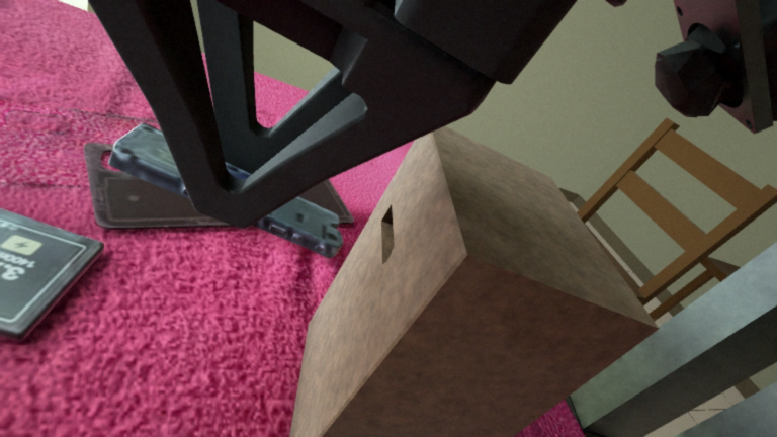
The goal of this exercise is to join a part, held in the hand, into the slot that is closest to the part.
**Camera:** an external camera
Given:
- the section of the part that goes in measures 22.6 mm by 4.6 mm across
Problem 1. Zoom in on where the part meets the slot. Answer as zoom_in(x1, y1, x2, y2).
zoom_in(130, 10, 540, 420)
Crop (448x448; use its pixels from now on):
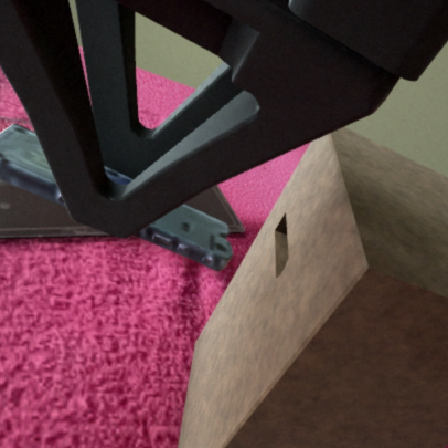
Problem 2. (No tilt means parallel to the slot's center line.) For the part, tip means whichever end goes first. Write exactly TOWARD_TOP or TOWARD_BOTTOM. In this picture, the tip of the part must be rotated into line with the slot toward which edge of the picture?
TOWARD_TOP
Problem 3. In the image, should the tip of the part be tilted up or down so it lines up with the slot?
up
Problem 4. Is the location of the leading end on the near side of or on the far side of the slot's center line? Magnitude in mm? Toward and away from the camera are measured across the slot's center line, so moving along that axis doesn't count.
Near side, 8.6 mm
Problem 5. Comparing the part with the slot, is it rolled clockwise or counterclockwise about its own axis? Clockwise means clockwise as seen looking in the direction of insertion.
Counterclockwise
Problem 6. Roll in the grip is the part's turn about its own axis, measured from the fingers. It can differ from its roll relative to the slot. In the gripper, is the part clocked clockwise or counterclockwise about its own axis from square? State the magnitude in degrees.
Counterclockwise, 15°
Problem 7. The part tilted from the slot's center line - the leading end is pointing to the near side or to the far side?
Far side
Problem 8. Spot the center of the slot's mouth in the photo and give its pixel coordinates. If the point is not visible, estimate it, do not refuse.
(281, 244)
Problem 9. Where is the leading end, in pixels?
(229, 248)
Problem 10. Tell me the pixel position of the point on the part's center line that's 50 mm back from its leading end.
(58, 172)
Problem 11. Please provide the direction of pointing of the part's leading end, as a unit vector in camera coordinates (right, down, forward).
[0.84, 0.41, 0.35]
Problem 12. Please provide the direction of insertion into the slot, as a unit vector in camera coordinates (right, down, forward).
[0.89, 0.35, 0.28]
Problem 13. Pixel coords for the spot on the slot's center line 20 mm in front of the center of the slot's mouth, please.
(224, 223)
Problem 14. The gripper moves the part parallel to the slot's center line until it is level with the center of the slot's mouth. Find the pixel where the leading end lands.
(281, 267)
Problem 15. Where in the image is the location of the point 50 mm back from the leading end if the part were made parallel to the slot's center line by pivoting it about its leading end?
(55, 186)
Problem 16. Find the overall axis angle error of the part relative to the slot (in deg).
6°
